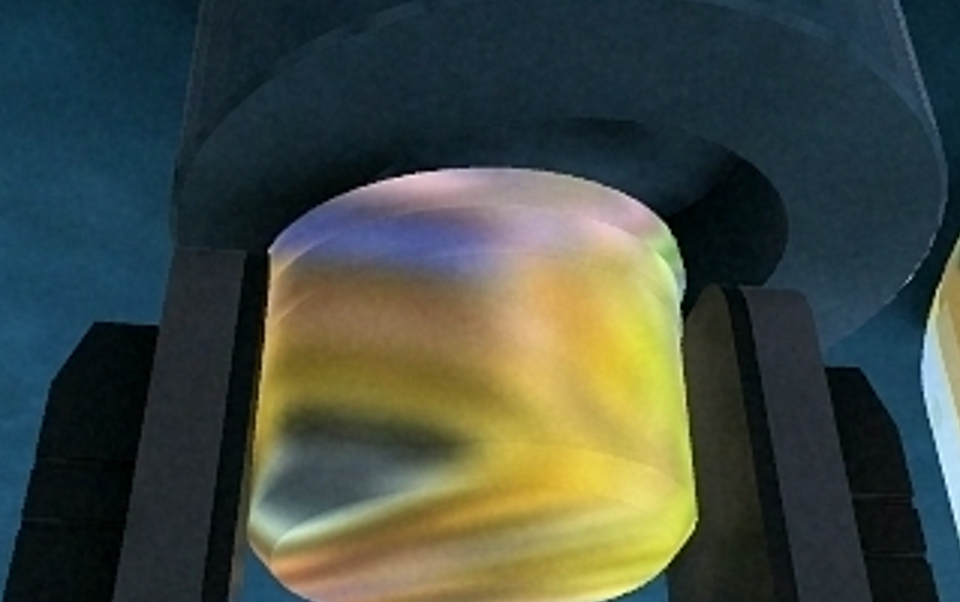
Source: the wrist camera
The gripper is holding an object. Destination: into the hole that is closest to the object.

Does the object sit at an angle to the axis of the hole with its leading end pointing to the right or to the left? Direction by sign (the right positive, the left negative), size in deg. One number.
0

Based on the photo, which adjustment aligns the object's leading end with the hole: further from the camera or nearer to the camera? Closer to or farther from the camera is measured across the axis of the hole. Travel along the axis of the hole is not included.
further

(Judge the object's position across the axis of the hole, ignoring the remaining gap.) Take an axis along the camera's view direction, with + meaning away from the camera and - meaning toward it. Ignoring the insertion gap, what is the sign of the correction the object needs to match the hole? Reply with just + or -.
+
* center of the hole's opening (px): (556, 260)
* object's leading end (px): (471, 284)
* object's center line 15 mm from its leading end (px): (474, 452)
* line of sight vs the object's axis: 59°
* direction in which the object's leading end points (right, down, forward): [-0.03, -0.82, 0.57]
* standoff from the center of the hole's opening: 3.8 mm
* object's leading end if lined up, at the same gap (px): (559, 297)
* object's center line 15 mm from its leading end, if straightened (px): (474, 451)
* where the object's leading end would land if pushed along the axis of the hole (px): (470, 247)
